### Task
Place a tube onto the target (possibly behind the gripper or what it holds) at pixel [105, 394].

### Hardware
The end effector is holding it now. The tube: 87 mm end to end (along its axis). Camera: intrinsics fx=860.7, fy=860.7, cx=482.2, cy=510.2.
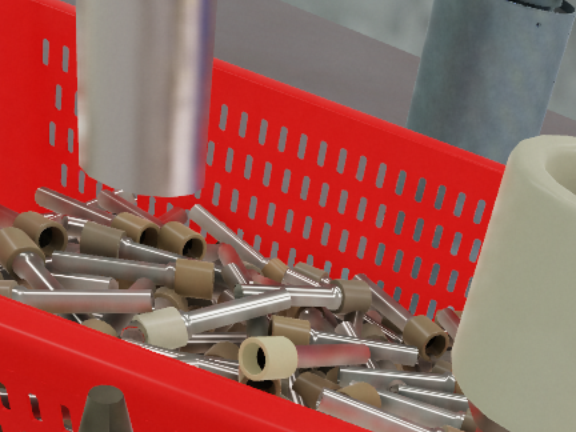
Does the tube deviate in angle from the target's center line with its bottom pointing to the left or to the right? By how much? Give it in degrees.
0°
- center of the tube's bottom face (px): (143, 171)
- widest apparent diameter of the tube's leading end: 127 px
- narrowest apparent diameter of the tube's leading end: 45 px
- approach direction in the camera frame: [-0.27, 0.73, 0.63]
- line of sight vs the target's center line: 54°
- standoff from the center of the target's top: 28.9 mm
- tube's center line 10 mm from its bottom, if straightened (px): (146, 69)
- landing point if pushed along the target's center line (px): (138, 398)
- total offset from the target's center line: 3.8 mm
